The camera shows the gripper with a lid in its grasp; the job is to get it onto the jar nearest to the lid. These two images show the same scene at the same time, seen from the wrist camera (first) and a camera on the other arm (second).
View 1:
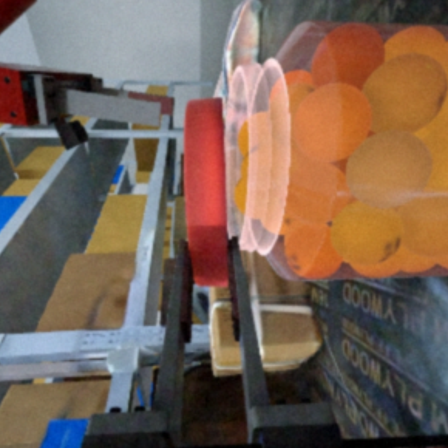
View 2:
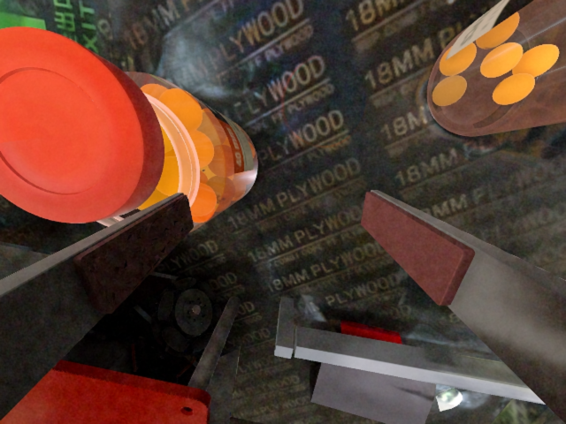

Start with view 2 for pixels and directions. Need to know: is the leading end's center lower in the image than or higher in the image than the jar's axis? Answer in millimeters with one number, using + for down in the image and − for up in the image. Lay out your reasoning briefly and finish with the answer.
Leading end at (83, 141), jar at (113, 165)
Gap along the axis ≈ 7.2 mm
Pushed straight on, it lands at (93, 141)
Its miss has a component of 23.8 px up in the image
Scale that way ≈ 1.28 px/mm
Offset = 23.8 / 1.28 = 18.6 mm
So: -18.6

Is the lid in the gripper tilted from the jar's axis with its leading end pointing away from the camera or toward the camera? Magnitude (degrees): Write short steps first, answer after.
Leading end at (83, 141)
20 mm back along its center line: (51, 136)
If it were straight, that would be at (50, 137)
The difference has a component of 2.1 px toward the camera
At about 1.35 px/mm, that's 2.1 / 1.35 = 1.6 mm
Its back end leans asin(1.6 / 20) = 5° that way, so its leading end points away from the camera
So: Away, 5°

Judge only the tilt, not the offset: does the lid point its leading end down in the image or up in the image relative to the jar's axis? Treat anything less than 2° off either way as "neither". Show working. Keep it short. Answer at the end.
Leading end at (83, 141)
20 mm back along its center line: (51, 136)
If it were straight, that would be at (50, 137)
The difference has a component of 1.9 px up in the image
At about 1.64 px/mm, that's 1.9 / 1.64 = 1.2 mm
Its back end leans asin(1.2 / 20) = 3° that way, so its leading end points down in the image
So: Down

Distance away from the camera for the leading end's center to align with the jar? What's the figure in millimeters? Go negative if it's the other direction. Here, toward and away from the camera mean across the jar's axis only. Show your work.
View 2: leading end at (83, 141), jar at (113, 165)
View 1: leading end at (224, 196), jar at (233, 164)
Let g be the gap along the axis, d the offset away from view 2's camera, and s the offset downward in view 2
s ≈ -18.7 mm
In view 2 it looks 13.7 mm out along the axis: 0.73 g + 0.69 d + 0.04 s = 13.7
In view 1 it looks 6.1 mm out along the axis: 0.99 g - 0.13 d - 0.04 s = 6.1
Solving: g = 7.2 mm, d = 13.4 mm
So: -13.4
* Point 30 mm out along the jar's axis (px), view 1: (191, 164)
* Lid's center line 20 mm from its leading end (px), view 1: (196, 197)
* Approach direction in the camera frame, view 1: [1.00, -0.02, 0.08]
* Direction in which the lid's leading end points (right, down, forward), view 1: [1.00, -0.03, -0.01]
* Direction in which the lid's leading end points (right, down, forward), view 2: [-0.01, -0.22, 0.98]
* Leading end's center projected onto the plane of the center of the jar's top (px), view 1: (234, 196)
